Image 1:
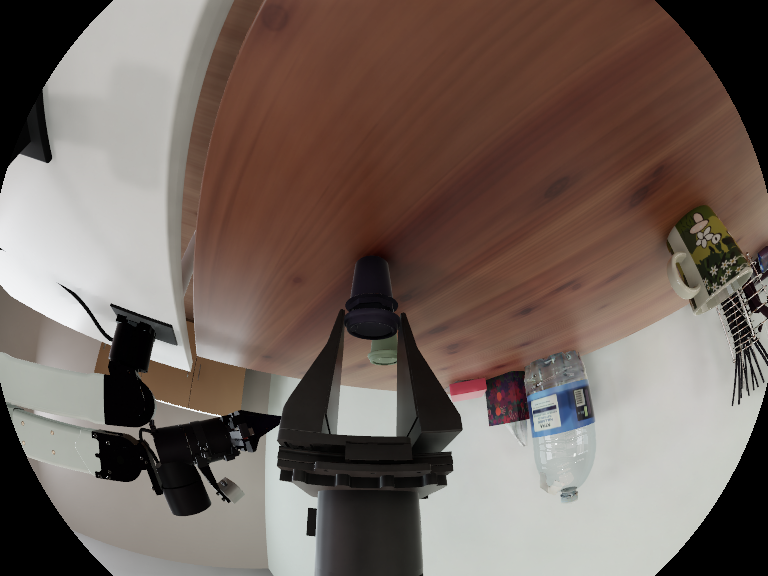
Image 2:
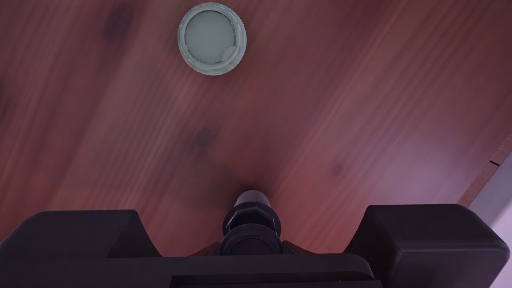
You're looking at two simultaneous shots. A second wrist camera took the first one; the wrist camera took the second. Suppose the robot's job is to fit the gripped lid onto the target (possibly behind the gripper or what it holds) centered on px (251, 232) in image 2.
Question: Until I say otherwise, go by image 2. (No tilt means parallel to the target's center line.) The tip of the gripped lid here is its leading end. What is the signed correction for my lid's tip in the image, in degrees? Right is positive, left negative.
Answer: 2°
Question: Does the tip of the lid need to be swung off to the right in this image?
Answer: Yes.
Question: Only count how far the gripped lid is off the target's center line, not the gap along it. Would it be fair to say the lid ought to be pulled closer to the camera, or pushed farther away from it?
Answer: pulled
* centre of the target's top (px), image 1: [371, 312]
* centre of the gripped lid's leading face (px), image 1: [372, 320]
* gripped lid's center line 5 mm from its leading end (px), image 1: [372, 328]
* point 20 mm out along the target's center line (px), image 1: [371, 340]
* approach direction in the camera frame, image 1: [-0.02, -0.85, 0.52]
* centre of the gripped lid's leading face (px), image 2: [251, 252]
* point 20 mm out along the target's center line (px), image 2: [251, 252]
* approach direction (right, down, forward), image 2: [0.01, -0.20, 0.98]
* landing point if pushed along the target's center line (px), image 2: [251, 243]
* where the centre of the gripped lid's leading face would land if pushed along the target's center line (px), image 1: [372, 307]
